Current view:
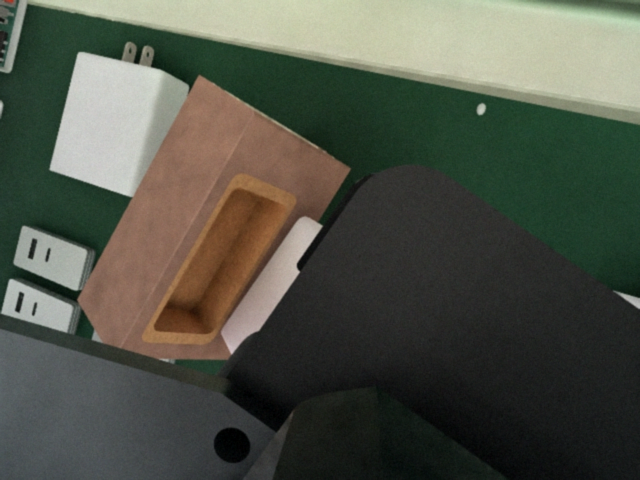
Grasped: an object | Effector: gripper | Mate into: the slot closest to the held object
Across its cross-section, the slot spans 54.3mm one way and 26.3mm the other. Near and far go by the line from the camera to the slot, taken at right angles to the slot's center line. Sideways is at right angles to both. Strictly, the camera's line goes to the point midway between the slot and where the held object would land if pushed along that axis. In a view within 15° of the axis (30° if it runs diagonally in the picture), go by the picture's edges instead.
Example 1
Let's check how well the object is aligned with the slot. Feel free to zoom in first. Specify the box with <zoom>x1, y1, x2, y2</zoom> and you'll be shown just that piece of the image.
<zoom>40, 90, 430, 480</zoom>
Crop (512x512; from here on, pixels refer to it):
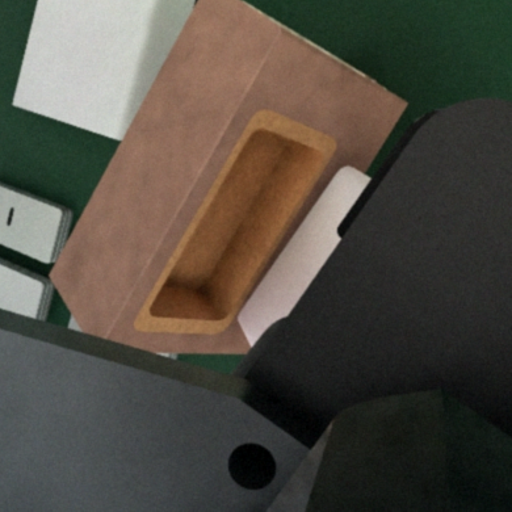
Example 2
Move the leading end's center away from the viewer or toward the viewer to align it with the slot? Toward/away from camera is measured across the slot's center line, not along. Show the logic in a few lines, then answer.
Leading end at (321, 258), slot at (239, 232)
Gap along the axis ≈ 5.2 mm
Pushed straight in, it lands at (311, 248)
Its miss has a component of 61.7 px away from the viewer
Scale that way ≈ 2.33 px/mm
Offset = 61.7 / 2.33 = 26.5 mm
Answer: Toward
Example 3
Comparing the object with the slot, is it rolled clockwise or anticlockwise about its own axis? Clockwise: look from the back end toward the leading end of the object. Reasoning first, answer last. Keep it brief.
Across its leading end, its midline runs from (269, 333) to (376, 181)
Matched to the slot, that would run from (274, 334) to (372, 178)
So it's rolled about 4° clockwise
Answer: Clockwise
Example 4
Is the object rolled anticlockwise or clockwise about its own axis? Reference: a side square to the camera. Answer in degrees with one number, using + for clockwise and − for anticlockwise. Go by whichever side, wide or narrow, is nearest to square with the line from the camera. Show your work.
Across its leading end, its midline runs from (269, 333) to (376, 181)
Square to the camera, that would run from (244, 318) to (396, 200)
So it's rolled about 22° anticlockwise
Answer: -22
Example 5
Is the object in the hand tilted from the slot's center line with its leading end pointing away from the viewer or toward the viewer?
Away
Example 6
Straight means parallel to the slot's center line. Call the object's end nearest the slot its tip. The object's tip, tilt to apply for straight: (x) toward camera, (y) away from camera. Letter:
x
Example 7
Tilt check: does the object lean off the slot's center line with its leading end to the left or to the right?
Right
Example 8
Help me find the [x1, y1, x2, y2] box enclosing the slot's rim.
[144, 125, 327, 321]
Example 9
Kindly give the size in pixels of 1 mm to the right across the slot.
4.0
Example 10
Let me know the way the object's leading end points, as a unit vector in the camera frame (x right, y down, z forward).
[-0.45, -0.44, 0.78]
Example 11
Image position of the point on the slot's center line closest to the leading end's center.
(250, 243)
